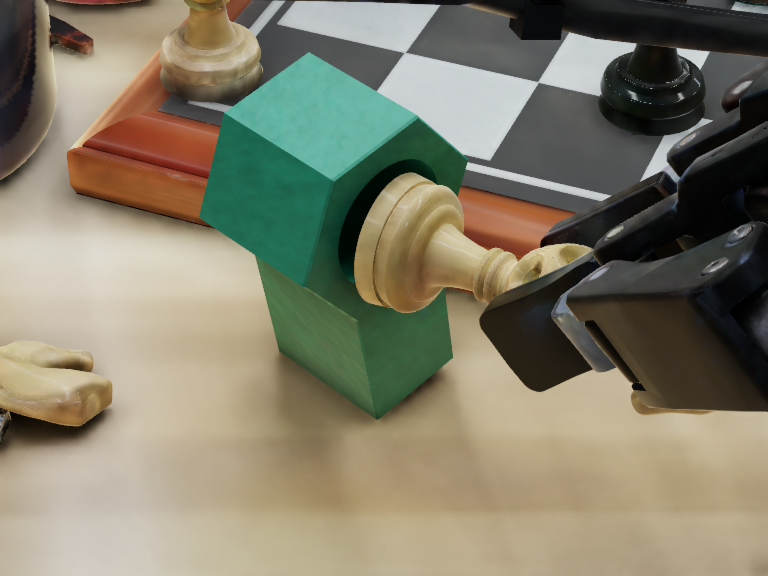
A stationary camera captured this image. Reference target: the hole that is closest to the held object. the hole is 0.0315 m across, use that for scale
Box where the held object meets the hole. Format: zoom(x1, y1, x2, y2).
zoom(290, 100, 610, 420)
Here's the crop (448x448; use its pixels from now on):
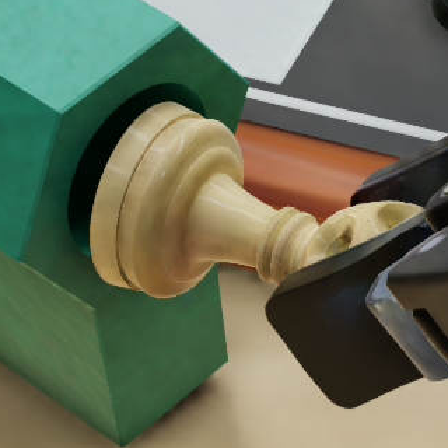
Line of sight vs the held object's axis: 62.1°
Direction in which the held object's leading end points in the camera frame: [-0.83, -0.32, 0.46]

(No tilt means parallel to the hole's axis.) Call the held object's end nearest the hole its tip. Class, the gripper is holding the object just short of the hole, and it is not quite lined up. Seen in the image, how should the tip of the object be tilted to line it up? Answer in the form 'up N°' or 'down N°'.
up 10.5°

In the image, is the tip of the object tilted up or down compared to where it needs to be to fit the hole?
down
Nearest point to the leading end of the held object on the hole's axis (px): (152, 180)
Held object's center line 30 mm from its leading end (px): (304, 252)
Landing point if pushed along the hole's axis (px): (129, 184)
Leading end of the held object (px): (144, 193)
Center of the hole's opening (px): (138, 171)

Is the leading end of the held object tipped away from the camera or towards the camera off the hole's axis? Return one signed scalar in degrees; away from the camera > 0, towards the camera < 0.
-6.0

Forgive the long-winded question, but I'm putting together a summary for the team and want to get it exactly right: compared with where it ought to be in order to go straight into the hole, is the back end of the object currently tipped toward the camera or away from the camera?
Away
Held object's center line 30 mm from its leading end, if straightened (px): (279, 279)
